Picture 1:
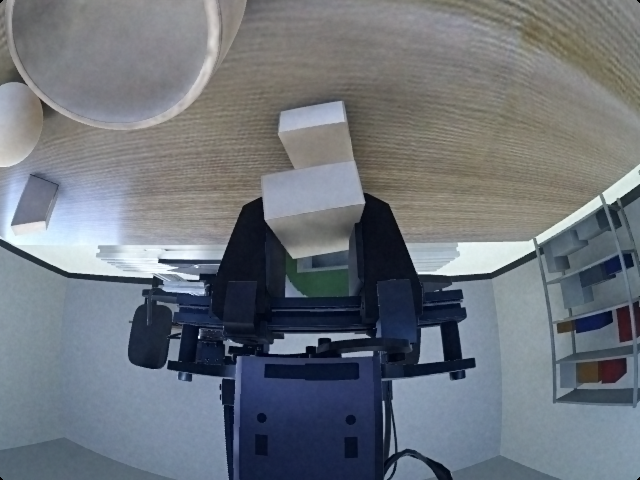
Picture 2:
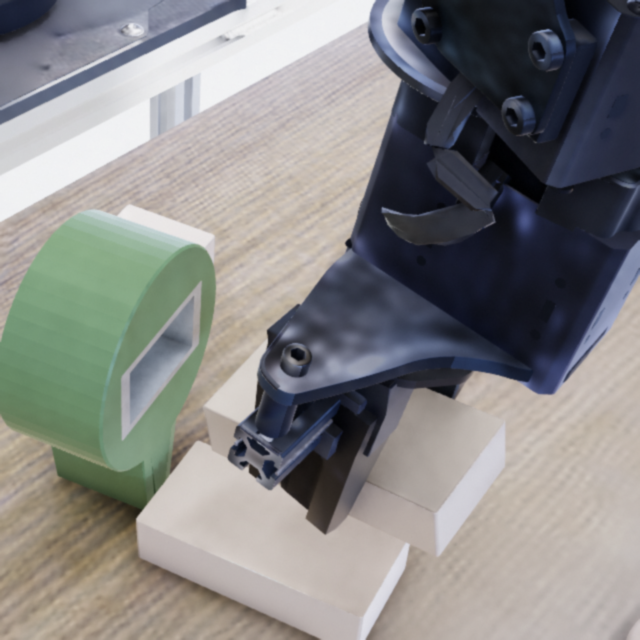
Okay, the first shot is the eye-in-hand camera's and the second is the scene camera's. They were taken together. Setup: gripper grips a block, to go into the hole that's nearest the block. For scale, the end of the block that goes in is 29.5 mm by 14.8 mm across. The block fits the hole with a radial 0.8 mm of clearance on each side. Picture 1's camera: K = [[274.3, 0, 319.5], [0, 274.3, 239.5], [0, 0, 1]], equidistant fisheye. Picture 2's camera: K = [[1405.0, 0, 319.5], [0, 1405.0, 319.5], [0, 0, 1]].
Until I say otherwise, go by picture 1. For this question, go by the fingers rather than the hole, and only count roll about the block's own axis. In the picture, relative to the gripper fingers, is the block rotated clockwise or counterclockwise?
It's rotated counterclockwise.
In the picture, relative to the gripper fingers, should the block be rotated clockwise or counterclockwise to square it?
It should be rotated clockwise.
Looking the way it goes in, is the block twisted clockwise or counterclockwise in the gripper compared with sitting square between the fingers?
It's twisted counterclockwise in the gripper.
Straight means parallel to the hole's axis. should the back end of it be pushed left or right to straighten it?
left
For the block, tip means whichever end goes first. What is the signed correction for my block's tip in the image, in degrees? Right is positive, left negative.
11°
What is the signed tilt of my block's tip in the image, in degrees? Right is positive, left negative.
-11°
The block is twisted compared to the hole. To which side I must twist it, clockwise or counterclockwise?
Clockwise
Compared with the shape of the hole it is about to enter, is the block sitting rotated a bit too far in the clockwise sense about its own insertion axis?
No
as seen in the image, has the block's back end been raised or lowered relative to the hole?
it's been lowered.
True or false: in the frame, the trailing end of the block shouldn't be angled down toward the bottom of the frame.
True
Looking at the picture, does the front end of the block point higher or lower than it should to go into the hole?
higher
